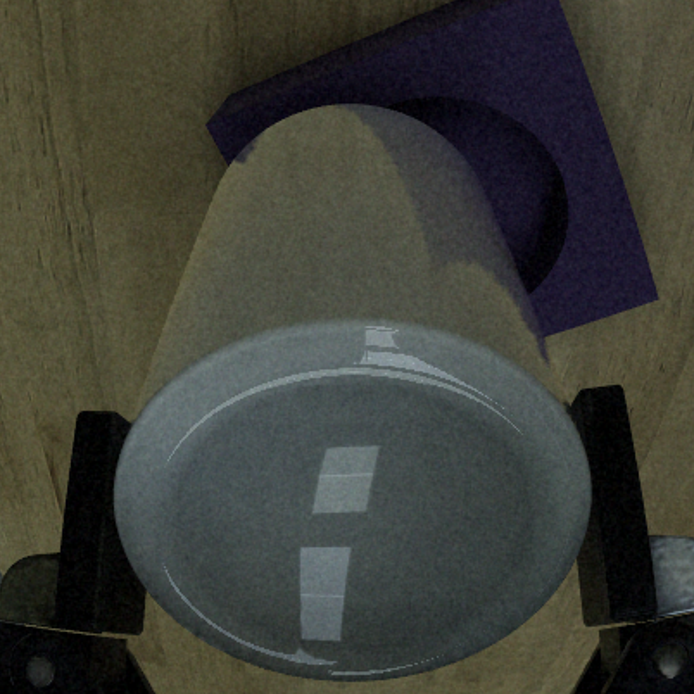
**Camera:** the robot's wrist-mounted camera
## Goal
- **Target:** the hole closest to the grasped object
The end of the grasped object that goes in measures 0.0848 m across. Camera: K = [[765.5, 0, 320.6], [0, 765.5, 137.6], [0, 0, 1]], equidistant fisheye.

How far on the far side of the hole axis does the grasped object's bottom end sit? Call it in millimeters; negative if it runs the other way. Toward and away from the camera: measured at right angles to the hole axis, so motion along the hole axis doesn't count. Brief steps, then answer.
Leading end at [350, 247], hole at [439, 220]
Gap along the axis ≈ 31.5 mm
Pushed straight in, it lands at [363, 197]
Its miss has a component of 11.3 px closer to the camera
Scale that way ≈ 2.67 px/mm
Offset = 11.3 / 2.67 = 4.2 mm
Answer: -4.2
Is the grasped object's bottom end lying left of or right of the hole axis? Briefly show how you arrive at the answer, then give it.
Leading end at [350, 247], hole at [439, 220]
Gap along the axis ≈ 31.5 mm
Pushed straight in, it lands at [363, 197]
Its miss has a component of 78.4 px left
Scale that way ≈ 3.05 px/mm
Offset = 78.4 / 3.05 = 25.7 mm
Answer: left
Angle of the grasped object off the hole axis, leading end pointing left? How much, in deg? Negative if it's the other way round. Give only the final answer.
+6
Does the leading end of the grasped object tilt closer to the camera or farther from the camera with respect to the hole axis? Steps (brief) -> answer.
Leading end at [350, 247]
50 mm back along its center line: [351, 318]
If it were straight, that would be at [321, 356]
The difference has a component of 38.4 px closer to the camera
At about 3.3 px/mm, that's 38.4 / 3.3 = 11.6 mm
Its rear end leans asin(11.6 / 50) = 13° that way, so its leading end points farther from the camera
Answer: farther
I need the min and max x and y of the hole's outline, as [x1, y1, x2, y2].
[311, 97, 568, 325]
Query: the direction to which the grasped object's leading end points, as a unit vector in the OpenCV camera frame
[0.03, -0.19, 0.98]
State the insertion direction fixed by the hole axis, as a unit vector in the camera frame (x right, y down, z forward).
[0.17, -0.39, 0.90]
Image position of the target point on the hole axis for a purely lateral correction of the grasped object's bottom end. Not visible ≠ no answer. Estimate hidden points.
[435, 273]
